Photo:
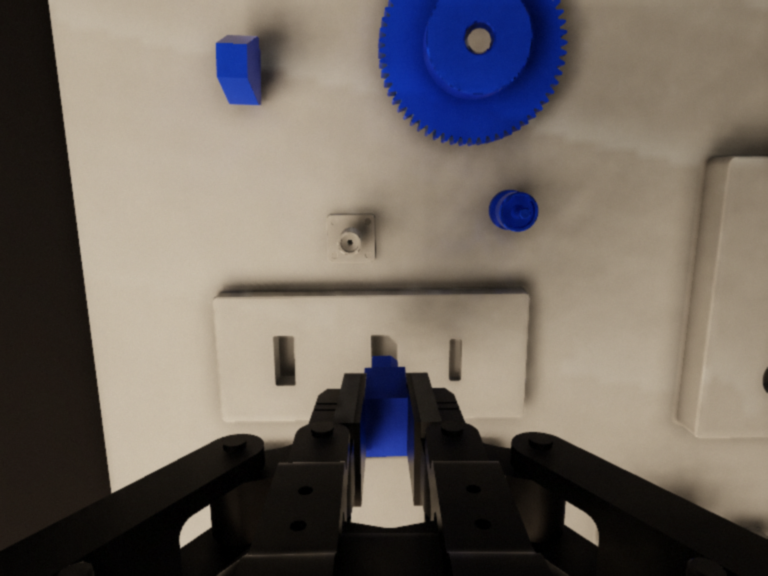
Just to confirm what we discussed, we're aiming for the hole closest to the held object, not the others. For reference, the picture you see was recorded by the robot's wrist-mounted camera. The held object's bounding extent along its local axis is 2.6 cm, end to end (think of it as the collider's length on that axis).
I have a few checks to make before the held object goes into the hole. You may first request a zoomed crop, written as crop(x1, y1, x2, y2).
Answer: crop(290, 290, 470, 470)
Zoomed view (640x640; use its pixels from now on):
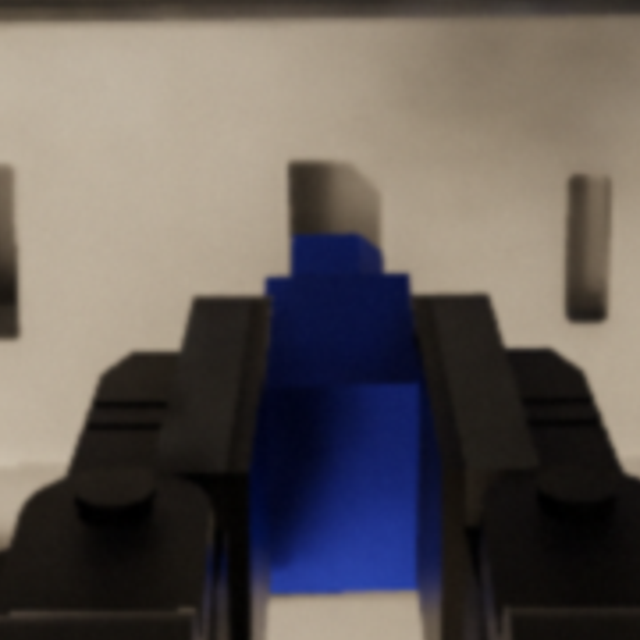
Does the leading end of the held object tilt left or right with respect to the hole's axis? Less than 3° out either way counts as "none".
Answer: none
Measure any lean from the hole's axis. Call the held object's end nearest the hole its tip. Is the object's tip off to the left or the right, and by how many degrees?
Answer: The right, 2°
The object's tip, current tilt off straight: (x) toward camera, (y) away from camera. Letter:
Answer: x
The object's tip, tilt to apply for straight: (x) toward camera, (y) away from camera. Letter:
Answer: y
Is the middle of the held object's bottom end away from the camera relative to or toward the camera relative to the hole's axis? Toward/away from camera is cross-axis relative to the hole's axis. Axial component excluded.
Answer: Toward
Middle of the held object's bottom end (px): x=339, y=309
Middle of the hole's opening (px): x=337, y=246
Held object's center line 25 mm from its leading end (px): x=342, y=484
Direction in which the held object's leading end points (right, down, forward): [-0.01, -0.42, 0.91]
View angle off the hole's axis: 20°
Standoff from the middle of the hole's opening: 2.26 cm
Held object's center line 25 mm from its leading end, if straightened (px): x=346, y=424
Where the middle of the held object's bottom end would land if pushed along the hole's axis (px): x=334, y=229
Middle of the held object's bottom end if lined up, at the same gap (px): x=343, y=328
